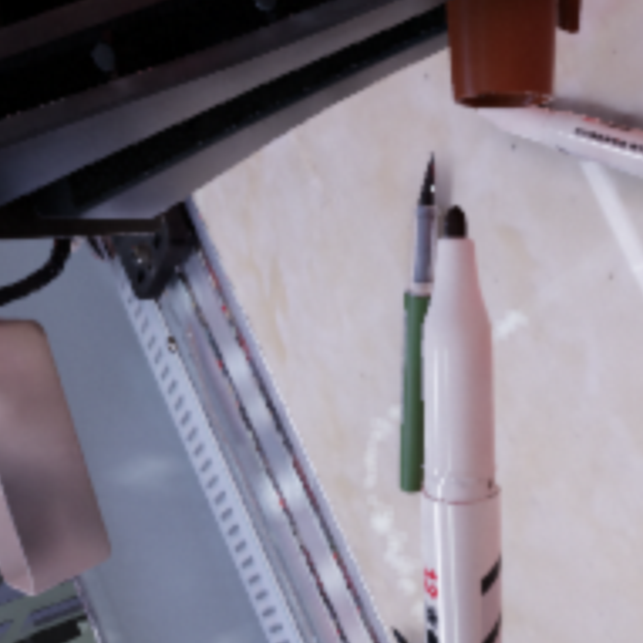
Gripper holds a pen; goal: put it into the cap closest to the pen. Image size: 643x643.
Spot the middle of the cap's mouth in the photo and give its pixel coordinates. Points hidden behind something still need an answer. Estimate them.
(503, 101)
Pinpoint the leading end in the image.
(455, 205)
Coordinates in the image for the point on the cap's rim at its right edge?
(547, 100)
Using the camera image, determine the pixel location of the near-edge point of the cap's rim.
(504, 93)
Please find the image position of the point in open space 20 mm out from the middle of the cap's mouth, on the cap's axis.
(505, 293)
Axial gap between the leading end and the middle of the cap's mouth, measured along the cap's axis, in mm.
10.3 mm
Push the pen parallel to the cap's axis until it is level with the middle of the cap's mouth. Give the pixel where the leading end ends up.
(451, 99)
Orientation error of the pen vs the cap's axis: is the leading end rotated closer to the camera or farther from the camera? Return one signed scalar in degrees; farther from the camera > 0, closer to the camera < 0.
2
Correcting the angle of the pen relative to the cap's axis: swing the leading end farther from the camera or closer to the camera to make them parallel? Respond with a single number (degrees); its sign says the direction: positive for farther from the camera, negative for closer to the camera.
-2
